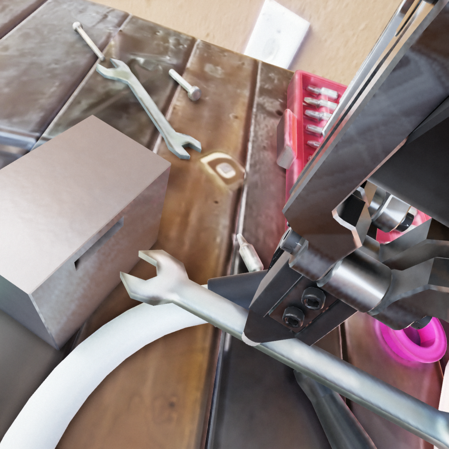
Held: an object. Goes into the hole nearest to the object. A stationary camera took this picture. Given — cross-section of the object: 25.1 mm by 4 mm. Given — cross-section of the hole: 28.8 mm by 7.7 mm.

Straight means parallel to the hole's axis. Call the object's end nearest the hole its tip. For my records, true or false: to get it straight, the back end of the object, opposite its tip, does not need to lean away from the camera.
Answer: False

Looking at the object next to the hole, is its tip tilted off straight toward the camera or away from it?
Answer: Its tip is tilted off away from the camera.

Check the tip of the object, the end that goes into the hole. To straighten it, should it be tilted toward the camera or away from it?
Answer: Toward the camera

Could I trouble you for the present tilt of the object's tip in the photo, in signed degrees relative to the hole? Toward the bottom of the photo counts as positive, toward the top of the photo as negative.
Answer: +4°

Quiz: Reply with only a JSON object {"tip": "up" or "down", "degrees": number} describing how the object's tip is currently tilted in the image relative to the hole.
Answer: {"tip": "down", "degrees": 4}

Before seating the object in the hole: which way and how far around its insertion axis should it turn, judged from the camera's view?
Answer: counterclockwise 7°

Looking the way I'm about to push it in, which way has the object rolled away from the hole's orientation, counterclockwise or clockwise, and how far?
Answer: Clockwise, 7°.

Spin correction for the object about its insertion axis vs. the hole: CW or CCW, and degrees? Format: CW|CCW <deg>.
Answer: CCW 7

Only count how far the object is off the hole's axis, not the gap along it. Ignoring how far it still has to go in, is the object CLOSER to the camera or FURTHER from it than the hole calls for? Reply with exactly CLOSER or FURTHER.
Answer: FURTHER

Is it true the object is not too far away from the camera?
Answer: No

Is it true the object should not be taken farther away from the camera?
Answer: Yes
